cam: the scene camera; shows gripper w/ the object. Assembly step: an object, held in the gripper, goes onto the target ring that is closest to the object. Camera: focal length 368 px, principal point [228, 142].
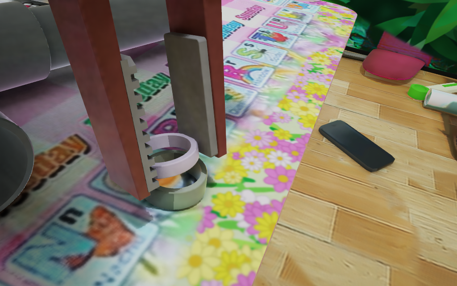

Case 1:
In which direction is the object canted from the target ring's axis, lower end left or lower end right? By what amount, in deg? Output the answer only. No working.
11° right

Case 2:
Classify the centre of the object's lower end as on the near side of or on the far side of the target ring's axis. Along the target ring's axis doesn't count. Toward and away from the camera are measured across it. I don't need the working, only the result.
Near side

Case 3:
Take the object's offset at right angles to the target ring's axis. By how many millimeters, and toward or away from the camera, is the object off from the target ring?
2.2 mm toward the camera.

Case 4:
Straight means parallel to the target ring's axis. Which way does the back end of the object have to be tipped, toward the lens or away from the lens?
Toward the lens

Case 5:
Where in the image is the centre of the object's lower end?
[164, 160]

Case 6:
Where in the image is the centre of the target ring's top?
[174, 169]

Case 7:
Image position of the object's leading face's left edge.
[130, 164]

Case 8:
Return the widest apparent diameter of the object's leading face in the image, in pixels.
70

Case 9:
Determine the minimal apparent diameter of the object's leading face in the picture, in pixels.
34

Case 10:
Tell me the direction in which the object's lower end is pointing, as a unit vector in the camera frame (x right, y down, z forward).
[0.08, 0.88, 0.46]

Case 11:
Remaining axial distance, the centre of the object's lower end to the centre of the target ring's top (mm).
5.9 mm

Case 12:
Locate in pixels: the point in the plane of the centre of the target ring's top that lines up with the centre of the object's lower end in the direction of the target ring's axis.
[164, 173]
